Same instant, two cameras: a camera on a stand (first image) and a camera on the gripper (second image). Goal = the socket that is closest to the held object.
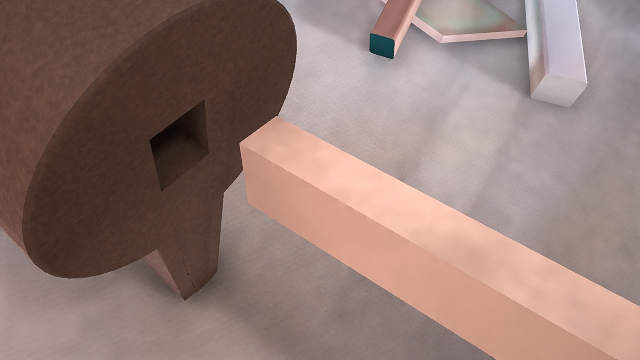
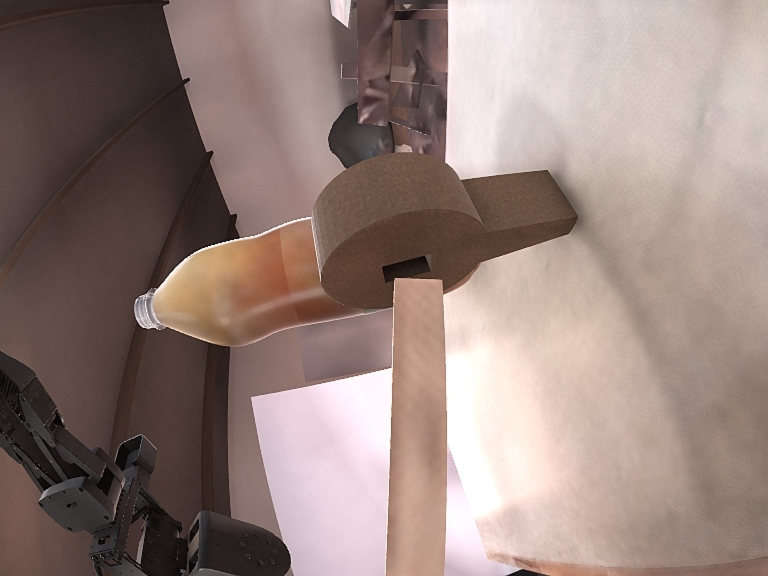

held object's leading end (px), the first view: x=261, y=160
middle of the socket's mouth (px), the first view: x=181, y=147
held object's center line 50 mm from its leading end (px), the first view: x=446, y=267
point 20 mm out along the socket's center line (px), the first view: x=243, y=201
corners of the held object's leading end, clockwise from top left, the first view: x=239, y=143, x=276, y=115, x=281, y=175, x=248, y=203
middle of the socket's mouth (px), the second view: x=407, y=269
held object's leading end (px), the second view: x=417, y=286
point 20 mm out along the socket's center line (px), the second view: x=419, y=307
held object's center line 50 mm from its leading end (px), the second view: x=417, y=408
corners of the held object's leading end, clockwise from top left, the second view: x=394, y=277, x=442, y=279, x=437, y=293, x=393, y=292
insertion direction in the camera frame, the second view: [-0.23, -0.86, 0.46]
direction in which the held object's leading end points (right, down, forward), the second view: [0.03, -0.87, 0.48]
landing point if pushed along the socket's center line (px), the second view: x=407, y=256
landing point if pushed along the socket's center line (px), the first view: x=216, y=122

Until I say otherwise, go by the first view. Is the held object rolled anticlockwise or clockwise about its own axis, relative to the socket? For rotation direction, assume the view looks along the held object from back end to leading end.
clockwise

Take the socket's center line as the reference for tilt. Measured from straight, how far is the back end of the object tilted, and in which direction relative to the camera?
13°, toward the camera

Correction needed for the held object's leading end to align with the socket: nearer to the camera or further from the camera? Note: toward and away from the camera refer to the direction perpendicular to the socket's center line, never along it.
nearer

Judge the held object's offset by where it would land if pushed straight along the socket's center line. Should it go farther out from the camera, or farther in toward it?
Farther in toward the camera, 5 mm.

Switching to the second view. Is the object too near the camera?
Yes
